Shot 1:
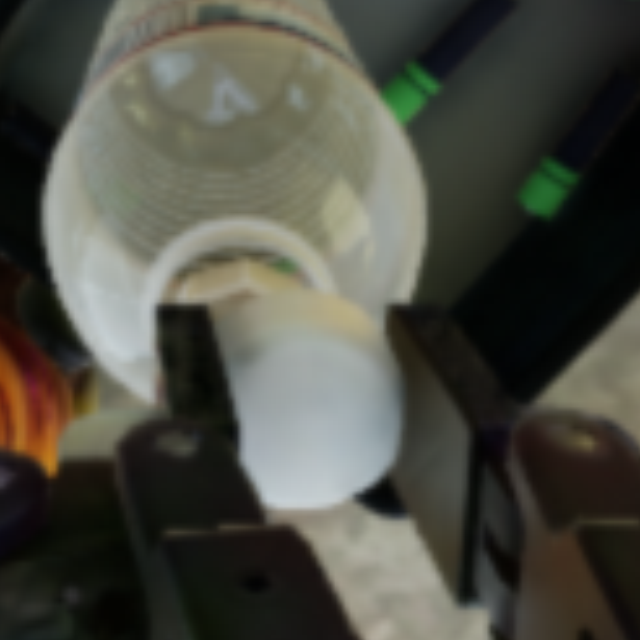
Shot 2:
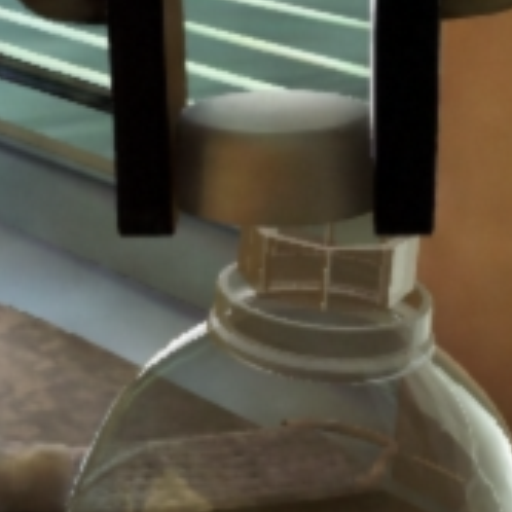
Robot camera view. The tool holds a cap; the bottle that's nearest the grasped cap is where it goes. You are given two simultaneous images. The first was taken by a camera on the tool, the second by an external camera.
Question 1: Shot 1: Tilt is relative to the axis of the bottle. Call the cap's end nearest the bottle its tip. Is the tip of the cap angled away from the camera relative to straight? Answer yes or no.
no

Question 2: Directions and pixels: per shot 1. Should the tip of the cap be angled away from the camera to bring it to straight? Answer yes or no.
yes

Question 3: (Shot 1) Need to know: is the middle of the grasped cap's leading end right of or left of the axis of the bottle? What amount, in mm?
Right, 6.1 mm

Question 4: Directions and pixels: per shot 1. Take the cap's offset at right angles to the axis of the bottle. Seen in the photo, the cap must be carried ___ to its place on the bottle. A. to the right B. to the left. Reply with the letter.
B

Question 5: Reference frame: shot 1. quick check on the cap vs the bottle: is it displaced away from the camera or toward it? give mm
away from the camera, 3.7 mm

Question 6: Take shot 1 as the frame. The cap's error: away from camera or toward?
Away from the camera.

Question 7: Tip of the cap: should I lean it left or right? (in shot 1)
Right.
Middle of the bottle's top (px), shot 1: (242, 354)
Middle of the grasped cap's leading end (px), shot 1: (292, 380)
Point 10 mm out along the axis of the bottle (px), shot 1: (245, 389)
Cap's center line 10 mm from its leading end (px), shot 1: (306, 420)
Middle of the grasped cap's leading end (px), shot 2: (278, 196)
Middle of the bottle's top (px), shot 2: (330, 220)
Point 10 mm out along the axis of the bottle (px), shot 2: (337, 142)
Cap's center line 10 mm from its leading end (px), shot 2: (276, 117)
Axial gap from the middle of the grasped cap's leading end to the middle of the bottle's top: 1.7 mm
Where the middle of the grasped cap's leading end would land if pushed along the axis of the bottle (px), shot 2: (277, 209)
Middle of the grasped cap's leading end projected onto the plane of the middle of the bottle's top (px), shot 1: (291, 375)

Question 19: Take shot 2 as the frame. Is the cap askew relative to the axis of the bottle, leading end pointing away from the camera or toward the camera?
Toward

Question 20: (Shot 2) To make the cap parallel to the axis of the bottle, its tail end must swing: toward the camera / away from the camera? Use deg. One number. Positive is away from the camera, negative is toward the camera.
-2
